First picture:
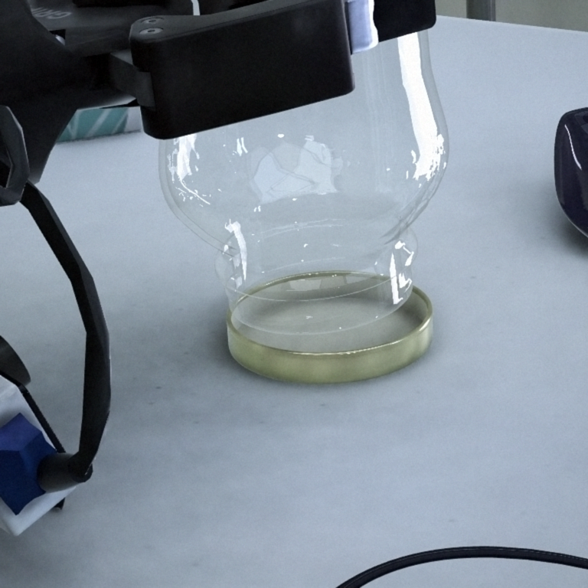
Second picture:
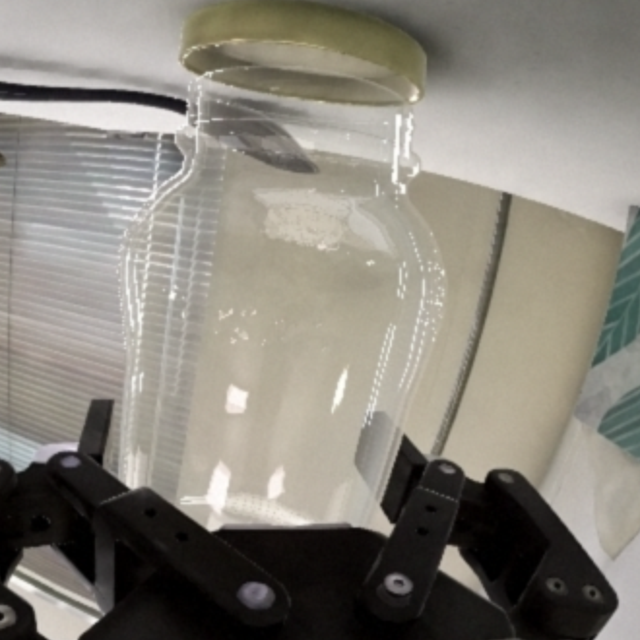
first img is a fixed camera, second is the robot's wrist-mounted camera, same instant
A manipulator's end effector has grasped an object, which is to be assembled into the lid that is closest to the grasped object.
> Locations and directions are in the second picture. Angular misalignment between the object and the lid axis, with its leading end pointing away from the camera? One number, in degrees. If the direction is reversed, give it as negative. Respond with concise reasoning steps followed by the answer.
If it were straight, the object would be seen about 79° from end-on
It's seen about 76° from end-on
Its tail end leans 79 - 76 = 3° towards the camera, so its leading end points away from the camera
Answer: 3
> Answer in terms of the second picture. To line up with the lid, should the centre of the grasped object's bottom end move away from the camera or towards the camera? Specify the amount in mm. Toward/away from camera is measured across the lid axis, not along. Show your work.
The second picture: leading end at (301, 96), lid at (301, 78)
The first picture: leading end at (321, 296), lid at (329, 310)
Let g be the gap along the axis, d the offset away from the second picture's camera, and s the offset to the right in the second picture
s ≈ 0.4 mm
In the second picture it looks 5.0 mm out along the axis: 0.97 g + 0.22 d = 5.0
In the first picture it looks -2.4 mm across the axis (right is positive): 0.66 d - 0.75 s = -2.4
Solving: g = 5.9 mm, d = -3.2 mm
Answer: away, 3.2 mm
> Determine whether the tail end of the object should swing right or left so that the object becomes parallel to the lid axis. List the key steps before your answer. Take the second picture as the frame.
Leading end at (301, 96)
50 mm back along its center line: (284, 283)
If it were straight, that would be at (277, 280)
The difference has a component of 7.8 px right
At about 3.69 px/mm, that's 7.8 / 3.69 = 2.1 mm
Its tail end leans asin(2.1 / 50) = 2° that way, so its leading end points left
Answer: left
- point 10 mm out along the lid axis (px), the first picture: (327, 281)
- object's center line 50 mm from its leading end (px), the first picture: (303, 148)
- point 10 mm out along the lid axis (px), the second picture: (298, 113)
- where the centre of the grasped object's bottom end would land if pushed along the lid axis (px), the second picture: (303, 75)
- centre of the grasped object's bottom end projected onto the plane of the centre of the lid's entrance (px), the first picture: (321, 313)
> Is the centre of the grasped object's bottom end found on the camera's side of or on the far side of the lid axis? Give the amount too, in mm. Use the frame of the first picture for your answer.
camera's side, 2.0 mm
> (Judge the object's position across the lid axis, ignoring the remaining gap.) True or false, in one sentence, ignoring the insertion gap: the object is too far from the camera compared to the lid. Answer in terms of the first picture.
False, it is not too far from the camera.
